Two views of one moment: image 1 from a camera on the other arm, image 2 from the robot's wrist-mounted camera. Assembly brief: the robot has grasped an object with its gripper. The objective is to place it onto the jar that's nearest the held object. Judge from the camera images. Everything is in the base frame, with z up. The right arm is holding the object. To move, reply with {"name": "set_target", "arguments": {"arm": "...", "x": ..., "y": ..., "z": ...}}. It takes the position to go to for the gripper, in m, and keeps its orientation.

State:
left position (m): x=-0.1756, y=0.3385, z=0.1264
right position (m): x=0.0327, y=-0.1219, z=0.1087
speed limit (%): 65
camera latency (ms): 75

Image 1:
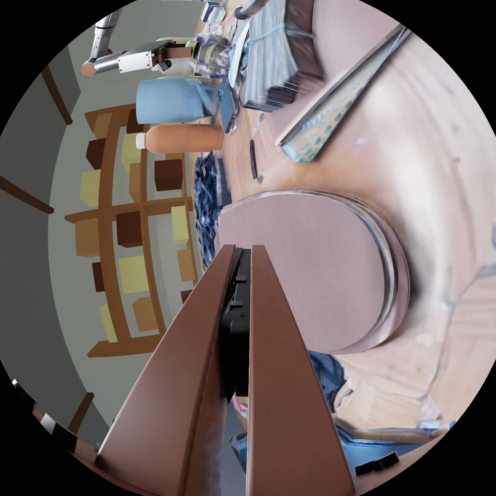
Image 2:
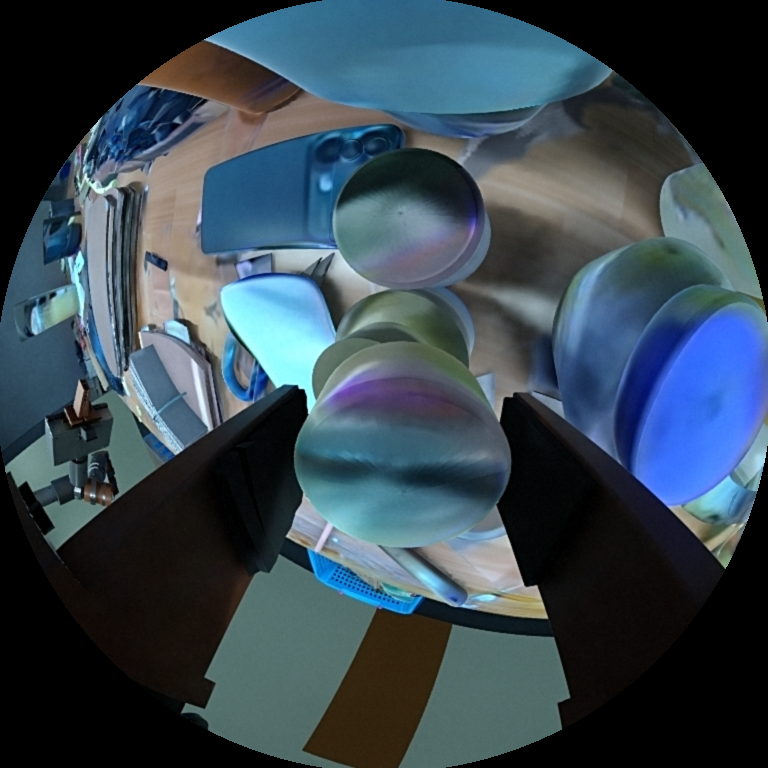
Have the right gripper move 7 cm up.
{"name": "set_target", "arguments": {"arm": "right", "x": 0.0327, "y": -0.1219, "z": 0.1787}}

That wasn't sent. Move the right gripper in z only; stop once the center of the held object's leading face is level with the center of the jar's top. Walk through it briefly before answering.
Now at x=0.0327, y=-0.1219, z=0.1087
Move by x=0.0000, y=0.0000, z=-0.0073
x: 0.0327 + 0.0000 = 0.0327
y: -0.1219 + 0.0000 = -0.1219
z: 0.1087 - 0.0073 = 0.1014
Answer: {"name": "set_target", "arguments": {"arm": "right", "x": 0.0327, "y": -0.1219, "z": 0.1014}}
